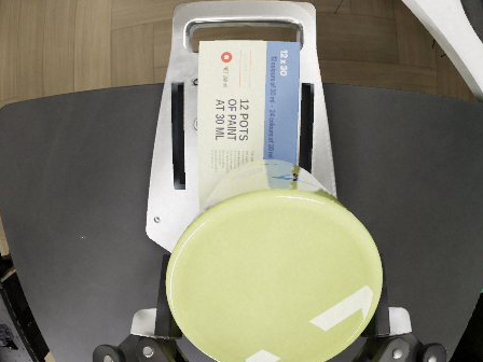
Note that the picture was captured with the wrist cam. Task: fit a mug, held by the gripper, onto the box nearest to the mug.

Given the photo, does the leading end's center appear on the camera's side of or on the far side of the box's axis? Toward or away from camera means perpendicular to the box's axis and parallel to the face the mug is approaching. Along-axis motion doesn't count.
Far side

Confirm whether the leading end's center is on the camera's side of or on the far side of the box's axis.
Far side

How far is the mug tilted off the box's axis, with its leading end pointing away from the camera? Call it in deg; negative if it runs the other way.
4

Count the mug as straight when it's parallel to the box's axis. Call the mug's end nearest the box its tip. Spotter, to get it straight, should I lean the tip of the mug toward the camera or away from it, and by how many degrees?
Toward the camera, 4°

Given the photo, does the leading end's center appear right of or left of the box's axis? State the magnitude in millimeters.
16.9 mm right
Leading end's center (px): (268, 222)
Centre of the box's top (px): (246, 182)
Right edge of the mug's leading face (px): (330, 223)
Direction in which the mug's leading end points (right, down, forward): [0.01, -0.17, 0.99]
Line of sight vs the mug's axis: 18 degrees
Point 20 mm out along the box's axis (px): (244, 189)

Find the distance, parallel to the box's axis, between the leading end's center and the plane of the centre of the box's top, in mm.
Can't tell exactly from nearly end-on: roughly 9 to 31 mm. A look from the side would help.
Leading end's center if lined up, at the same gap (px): (244, 190)
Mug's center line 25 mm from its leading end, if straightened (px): (270, 238)
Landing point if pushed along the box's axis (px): (268, 211)
